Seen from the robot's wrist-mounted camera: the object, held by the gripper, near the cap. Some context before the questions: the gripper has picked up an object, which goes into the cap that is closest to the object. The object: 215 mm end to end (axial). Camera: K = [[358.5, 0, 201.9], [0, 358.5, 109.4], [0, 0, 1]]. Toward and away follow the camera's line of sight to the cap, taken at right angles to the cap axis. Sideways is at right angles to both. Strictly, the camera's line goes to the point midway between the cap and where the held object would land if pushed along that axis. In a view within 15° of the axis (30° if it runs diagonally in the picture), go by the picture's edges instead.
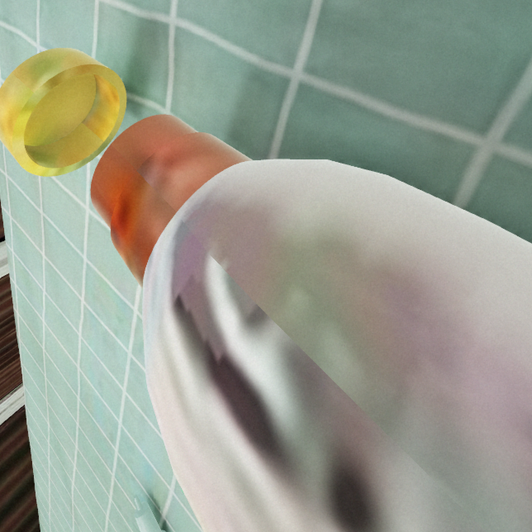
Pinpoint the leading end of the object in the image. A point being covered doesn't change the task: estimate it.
[144, 168]

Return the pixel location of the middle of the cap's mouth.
[76, 122]

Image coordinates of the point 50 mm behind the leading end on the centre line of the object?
[284, 295]

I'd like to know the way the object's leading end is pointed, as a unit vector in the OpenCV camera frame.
[-0.67, -0.42, 0.62]

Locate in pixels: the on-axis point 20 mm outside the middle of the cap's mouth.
[113, 153]

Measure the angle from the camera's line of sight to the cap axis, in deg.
47°

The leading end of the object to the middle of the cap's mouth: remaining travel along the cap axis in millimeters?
33.1 mm

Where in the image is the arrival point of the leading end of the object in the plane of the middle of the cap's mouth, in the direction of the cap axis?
[79, 114]

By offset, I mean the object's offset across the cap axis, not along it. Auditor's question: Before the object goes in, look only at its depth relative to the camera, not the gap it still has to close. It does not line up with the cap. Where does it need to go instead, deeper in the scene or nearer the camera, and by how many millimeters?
Deeper in the scene, 1.7 mm

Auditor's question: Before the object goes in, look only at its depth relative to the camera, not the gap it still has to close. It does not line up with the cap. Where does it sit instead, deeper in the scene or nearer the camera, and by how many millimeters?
Nearer the camera, 1.7 mm

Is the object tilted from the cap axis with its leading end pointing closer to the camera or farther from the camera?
Farther

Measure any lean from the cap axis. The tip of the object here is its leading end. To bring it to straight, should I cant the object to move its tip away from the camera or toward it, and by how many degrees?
Tip toward the camera, 9°
